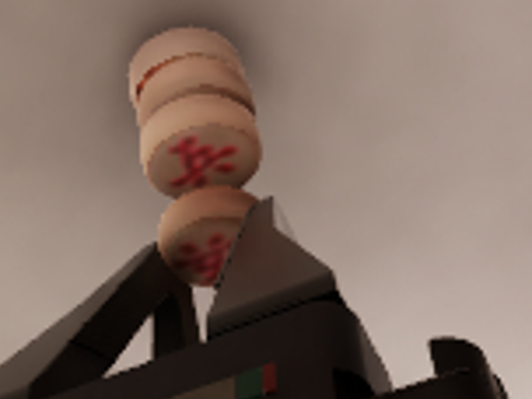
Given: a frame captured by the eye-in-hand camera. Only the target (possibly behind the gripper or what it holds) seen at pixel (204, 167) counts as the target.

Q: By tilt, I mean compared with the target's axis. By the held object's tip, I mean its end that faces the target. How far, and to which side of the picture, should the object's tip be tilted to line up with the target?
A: 3° to the left
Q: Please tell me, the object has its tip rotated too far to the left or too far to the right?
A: Too far to the right.
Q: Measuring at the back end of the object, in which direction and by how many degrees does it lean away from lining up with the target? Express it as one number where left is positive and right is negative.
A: +3°
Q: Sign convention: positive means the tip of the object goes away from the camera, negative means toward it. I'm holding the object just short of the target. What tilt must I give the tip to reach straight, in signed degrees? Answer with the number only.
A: -5
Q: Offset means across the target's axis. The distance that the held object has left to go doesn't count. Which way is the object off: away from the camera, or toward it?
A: away
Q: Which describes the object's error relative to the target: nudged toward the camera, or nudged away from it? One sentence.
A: It's nudged away from the camera.
